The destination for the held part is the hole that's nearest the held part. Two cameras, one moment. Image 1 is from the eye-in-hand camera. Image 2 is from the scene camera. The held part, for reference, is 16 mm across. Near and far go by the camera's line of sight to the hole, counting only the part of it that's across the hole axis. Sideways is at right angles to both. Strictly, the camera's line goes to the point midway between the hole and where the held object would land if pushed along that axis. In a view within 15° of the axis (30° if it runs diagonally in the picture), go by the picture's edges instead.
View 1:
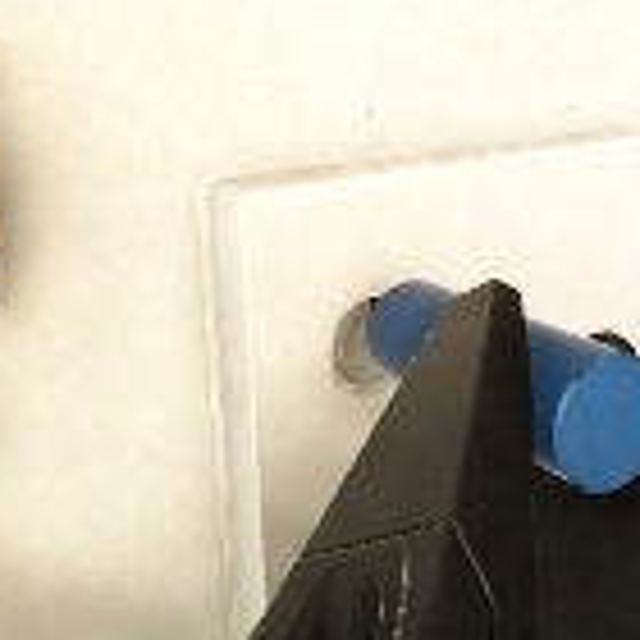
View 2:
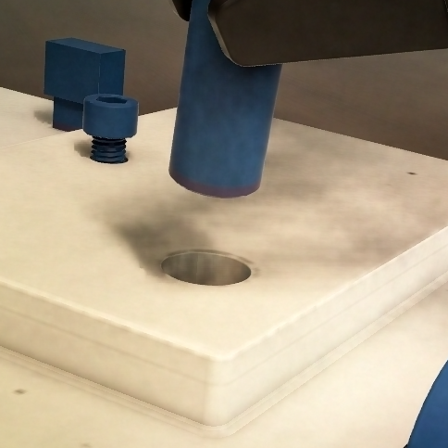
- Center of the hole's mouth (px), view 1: (373, 342)
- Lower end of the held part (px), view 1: (411, 329)
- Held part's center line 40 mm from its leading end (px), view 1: (565, 401)
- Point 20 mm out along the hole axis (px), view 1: (439, 377)
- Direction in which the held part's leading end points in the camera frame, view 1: [-0.50, -0.12, 0.85]
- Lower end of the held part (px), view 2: (214, 178)
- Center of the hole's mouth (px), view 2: (206, 267)
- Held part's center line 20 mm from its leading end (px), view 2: (232, 69)
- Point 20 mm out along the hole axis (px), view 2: (215, 166)
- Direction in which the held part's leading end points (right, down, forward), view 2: [-0.20, 0.87, 0.44]
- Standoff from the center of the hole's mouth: 21.4 mm
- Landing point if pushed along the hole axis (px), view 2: (204, 292)
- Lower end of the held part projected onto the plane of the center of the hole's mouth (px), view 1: (340, 295)
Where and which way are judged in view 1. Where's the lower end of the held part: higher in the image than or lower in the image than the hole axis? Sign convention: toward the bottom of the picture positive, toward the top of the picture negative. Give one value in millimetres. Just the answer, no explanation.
-4.8
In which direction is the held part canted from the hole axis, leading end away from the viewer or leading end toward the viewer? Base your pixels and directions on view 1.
Away
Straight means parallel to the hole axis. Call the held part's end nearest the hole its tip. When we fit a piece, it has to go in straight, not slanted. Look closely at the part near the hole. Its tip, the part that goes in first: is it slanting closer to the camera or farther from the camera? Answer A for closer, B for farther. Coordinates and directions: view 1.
B
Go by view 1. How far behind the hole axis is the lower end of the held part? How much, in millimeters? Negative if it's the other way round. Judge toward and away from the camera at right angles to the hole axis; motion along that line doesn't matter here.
-11.2
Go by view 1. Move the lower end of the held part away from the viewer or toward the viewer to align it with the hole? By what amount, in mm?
Away, 11.2 mm
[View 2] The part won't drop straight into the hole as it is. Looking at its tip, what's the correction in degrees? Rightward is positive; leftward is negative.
+3.6°
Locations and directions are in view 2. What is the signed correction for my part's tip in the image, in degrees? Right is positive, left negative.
3.6°
